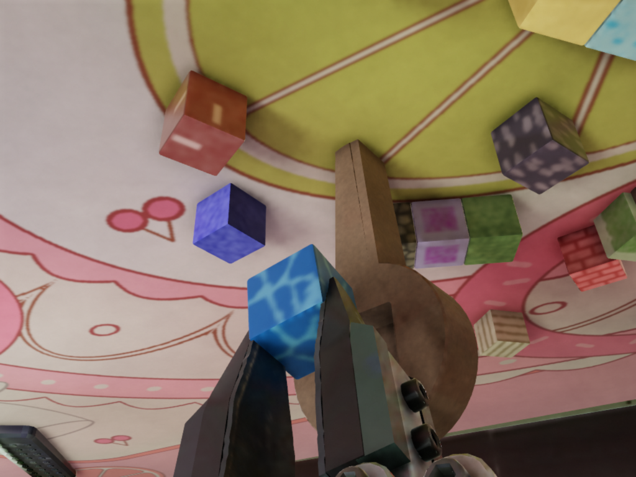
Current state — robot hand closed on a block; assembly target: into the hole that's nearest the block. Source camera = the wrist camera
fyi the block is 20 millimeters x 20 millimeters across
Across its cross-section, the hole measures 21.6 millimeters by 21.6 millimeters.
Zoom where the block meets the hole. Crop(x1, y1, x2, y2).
crop(180, 200, 440, 460)
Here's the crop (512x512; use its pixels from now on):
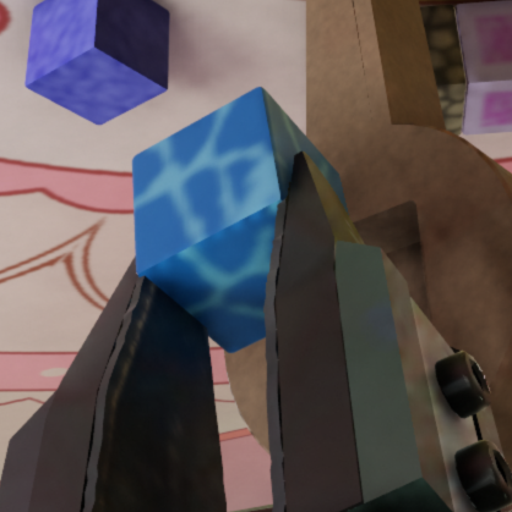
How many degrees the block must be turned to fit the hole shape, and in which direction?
13.3° clockwise
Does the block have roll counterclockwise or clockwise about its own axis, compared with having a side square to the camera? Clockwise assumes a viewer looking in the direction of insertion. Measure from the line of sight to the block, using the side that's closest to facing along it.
clockwise
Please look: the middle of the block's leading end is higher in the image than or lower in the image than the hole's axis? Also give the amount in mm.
lower, 0.9 mm
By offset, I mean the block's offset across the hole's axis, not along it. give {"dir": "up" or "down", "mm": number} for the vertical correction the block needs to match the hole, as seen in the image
{"dir": "up", "mm": 0.9}
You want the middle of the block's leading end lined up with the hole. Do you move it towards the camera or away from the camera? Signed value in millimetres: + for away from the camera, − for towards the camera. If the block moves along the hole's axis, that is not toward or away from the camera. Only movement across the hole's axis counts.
+2.9
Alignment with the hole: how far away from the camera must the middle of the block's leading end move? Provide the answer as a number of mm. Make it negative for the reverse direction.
+2.9
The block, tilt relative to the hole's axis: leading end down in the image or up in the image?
down
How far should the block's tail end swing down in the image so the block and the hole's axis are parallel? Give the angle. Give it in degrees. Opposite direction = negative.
+13.1
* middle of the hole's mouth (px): [359, 290]
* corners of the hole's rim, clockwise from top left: [296, 244], [415, 198], [433, 344], [303, 383]
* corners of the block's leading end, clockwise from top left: [216, 238], [341, 172], [369, 290], [229, 358]
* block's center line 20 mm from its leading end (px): [199, 175]
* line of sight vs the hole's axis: 40.3°
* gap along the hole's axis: 18.6 mm
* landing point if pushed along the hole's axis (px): [371, 304]
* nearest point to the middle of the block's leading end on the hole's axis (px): [276, 248]
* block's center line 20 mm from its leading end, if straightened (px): [180, 208]
